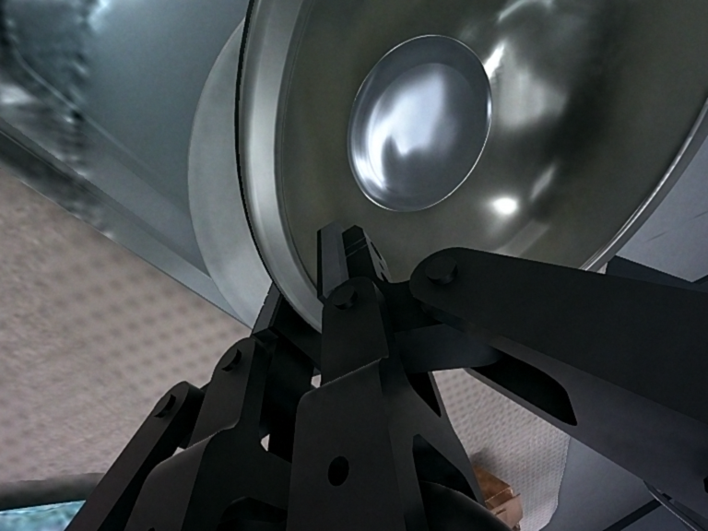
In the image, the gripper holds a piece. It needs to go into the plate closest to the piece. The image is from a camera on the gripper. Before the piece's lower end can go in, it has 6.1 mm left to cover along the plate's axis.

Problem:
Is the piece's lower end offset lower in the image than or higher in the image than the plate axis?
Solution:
Higher
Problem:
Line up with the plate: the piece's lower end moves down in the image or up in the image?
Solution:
Down
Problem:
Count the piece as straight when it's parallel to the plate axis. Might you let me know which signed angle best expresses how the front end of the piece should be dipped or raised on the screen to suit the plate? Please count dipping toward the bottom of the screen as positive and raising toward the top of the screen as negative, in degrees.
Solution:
+8°
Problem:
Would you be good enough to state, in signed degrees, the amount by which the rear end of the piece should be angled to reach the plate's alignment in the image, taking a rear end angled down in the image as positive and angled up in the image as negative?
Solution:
-8°
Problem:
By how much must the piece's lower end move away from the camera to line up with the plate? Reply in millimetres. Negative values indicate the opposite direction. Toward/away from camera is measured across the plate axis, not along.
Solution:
12
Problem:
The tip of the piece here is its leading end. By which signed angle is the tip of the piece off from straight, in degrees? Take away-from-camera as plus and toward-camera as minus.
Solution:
-4°
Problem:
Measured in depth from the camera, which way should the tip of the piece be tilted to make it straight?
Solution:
Away from the camera
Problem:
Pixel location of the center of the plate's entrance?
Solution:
(411, 213)
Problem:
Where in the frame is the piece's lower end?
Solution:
(421, 136)
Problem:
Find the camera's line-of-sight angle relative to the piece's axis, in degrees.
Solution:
32 deg
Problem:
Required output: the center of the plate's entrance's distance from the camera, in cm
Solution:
13.9 cm
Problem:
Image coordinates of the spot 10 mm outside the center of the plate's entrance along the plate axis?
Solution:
(421, 219)
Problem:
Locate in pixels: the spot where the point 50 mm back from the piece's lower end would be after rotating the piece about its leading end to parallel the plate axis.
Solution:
(521, 141)
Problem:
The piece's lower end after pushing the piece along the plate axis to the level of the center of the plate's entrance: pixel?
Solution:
(414, 135)
